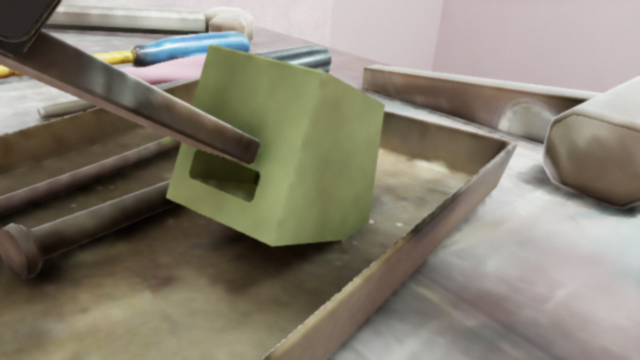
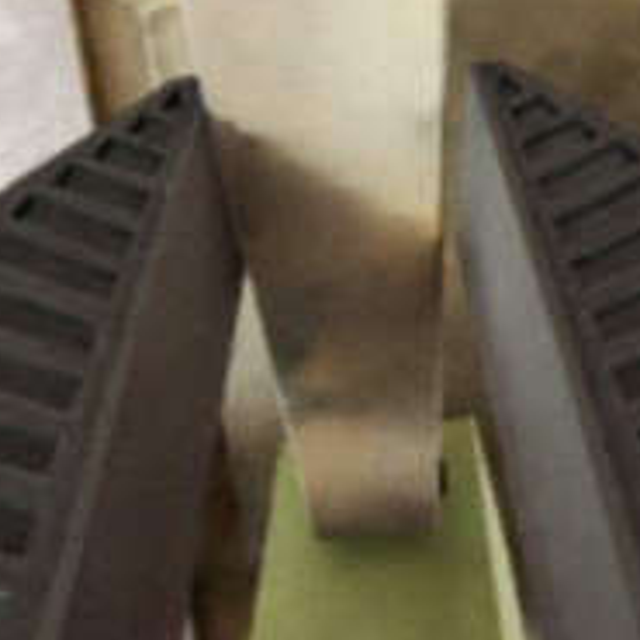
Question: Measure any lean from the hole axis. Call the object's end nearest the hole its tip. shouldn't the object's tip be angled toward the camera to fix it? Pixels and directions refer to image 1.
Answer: no
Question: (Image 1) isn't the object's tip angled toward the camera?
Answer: yes
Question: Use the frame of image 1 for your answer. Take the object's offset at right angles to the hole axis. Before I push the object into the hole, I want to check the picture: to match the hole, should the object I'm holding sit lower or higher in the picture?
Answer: lower
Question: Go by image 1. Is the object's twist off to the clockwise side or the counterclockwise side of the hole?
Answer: counterclockwise
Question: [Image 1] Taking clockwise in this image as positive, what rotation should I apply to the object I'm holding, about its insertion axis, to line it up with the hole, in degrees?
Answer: +3°
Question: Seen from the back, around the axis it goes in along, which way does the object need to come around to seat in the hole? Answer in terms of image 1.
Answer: Clockwise
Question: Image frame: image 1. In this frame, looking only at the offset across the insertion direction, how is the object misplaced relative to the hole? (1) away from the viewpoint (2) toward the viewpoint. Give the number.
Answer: 2
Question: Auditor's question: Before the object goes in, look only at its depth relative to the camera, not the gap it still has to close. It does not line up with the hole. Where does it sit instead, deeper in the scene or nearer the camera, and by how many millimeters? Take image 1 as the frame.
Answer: Nearer the camera, 2.2 mm
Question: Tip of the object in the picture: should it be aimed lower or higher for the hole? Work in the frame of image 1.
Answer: higher
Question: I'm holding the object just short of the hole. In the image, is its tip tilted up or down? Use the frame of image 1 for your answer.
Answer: Down
